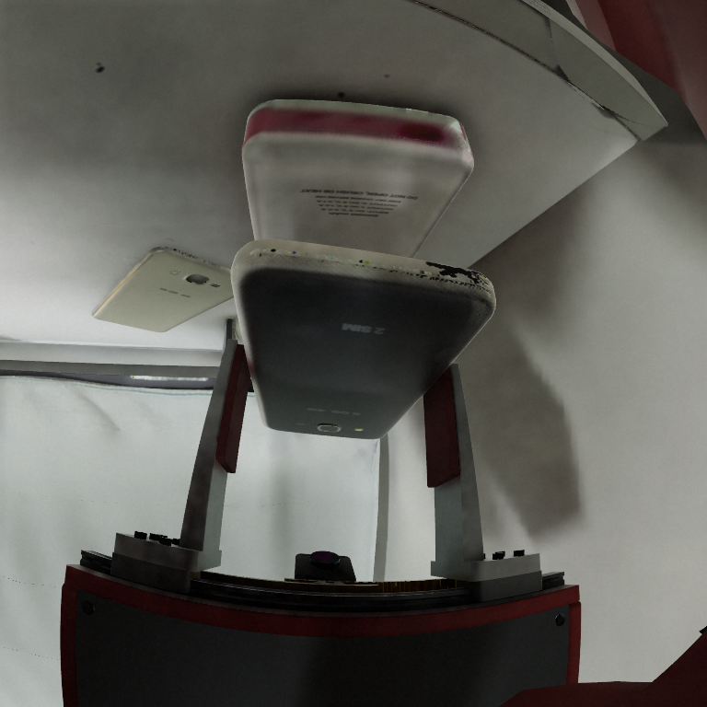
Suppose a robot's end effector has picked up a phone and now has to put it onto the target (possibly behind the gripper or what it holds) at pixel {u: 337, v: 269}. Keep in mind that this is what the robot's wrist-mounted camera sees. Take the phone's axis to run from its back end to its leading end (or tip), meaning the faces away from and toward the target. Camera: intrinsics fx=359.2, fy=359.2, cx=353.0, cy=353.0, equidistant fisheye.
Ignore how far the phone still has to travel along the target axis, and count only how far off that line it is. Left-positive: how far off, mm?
1.1 mm
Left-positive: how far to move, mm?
-1.1 mm
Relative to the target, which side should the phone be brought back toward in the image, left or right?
Right
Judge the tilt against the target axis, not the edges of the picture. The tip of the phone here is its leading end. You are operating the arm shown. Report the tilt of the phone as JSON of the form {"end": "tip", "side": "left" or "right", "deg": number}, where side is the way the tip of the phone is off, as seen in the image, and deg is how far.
{"end": "tip", "side": "right", "deg": 6}
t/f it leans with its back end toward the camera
true
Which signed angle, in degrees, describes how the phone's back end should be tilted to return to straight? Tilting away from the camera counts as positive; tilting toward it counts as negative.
+15°
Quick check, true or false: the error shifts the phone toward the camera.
True
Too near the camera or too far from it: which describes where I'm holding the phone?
Too near the camera.
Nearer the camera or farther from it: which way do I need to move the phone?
Farther from it.
